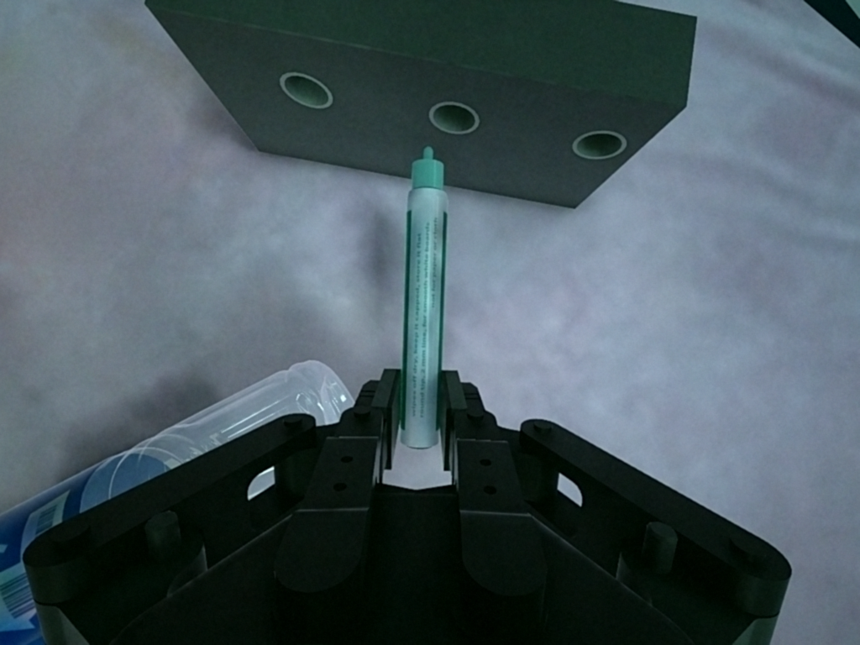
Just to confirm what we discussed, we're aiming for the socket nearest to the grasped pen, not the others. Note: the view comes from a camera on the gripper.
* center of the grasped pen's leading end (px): [428, 146]
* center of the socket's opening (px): [454, 118]
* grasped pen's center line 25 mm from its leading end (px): [426, 210]
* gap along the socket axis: 13 mm
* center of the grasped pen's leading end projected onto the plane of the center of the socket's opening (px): [434, 115]
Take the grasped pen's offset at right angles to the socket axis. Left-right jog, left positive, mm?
-8 mm
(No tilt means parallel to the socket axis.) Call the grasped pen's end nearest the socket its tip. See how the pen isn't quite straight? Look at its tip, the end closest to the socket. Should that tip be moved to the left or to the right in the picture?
Right
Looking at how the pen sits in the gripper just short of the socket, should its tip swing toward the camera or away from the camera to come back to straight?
Its tip should swing 5.3° away from the camera.
